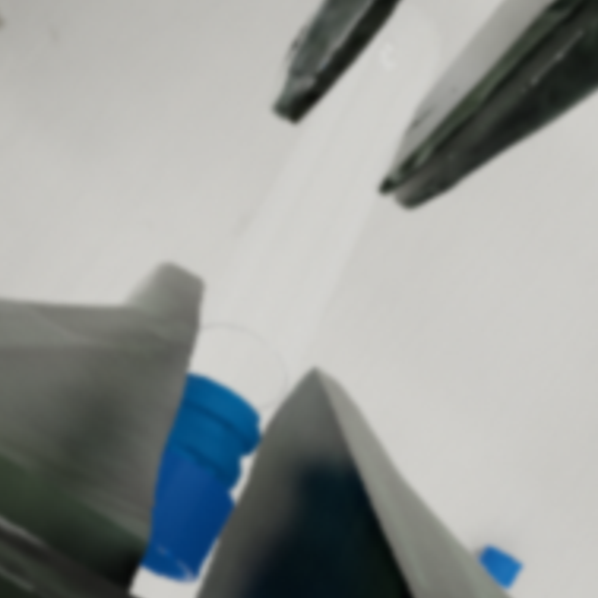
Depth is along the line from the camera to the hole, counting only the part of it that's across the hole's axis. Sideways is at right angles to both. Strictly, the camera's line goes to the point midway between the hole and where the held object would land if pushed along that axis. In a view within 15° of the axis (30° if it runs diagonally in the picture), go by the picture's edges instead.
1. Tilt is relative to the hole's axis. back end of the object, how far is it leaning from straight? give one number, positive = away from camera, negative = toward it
+24°
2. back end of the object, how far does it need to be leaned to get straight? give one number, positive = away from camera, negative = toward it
-24°
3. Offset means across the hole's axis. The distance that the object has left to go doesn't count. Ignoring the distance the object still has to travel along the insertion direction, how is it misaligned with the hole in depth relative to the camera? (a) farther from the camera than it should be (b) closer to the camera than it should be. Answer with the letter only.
b
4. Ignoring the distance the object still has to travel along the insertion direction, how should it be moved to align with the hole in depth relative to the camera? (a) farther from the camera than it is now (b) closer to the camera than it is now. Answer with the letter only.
a
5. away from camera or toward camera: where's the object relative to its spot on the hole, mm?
toward camera, 7.7 mm
